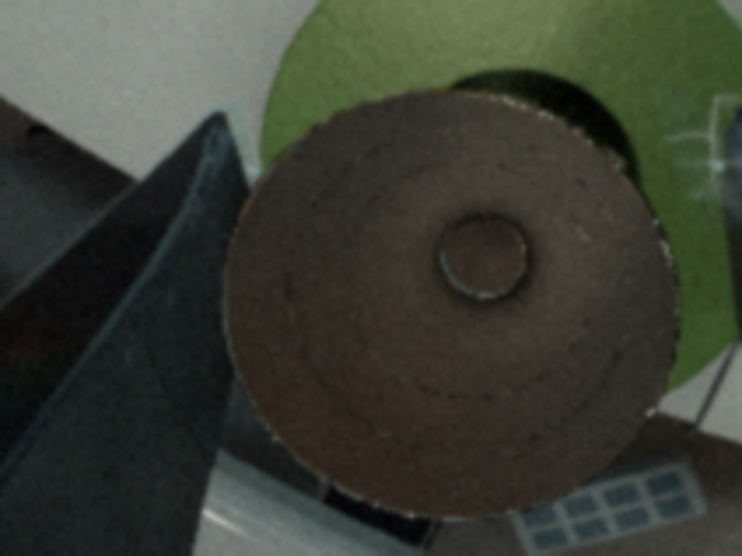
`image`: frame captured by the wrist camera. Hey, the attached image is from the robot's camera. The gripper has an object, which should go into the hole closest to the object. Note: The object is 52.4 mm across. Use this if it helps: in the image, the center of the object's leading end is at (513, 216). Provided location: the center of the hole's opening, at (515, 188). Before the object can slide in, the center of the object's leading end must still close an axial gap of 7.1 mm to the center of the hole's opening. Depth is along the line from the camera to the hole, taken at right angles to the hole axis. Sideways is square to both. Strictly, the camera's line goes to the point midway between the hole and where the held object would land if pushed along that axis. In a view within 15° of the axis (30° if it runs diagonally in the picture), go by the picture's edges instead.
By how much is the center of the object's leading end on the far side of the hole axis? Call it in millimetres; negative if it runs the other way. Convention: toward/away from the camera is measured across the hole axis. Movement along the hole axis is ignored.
3.4
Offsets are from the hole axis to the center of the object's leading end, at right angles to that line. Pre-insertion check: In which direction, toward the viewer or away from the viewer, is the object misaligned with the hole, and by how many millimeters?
Away from the viewer, 3.4 mm
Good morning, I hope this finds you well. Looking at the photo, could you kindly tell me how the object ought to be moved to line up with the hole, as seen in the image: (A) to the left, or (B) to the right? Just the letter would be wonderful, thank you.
A
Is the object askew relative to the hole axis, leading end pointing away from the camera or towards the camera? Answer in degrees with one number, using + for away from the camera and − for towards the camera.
14
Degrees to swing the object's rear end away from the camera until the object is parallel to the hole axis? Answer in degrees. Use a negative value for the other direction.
14
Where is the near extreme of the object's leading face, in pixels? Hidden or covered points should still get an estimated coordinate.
(579, 113)
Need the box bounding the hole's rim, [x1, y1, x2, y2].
[395, 68, 640, 301]
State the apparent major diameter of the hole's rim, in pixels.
248
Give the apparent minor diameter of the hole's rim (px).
230
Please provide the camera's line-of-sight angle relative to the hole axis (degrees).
18
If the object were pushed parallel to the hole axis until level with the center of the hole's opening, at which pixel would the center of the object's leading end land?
(519, 207)
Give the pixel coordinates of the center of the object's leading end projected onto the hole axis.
(510, 196)
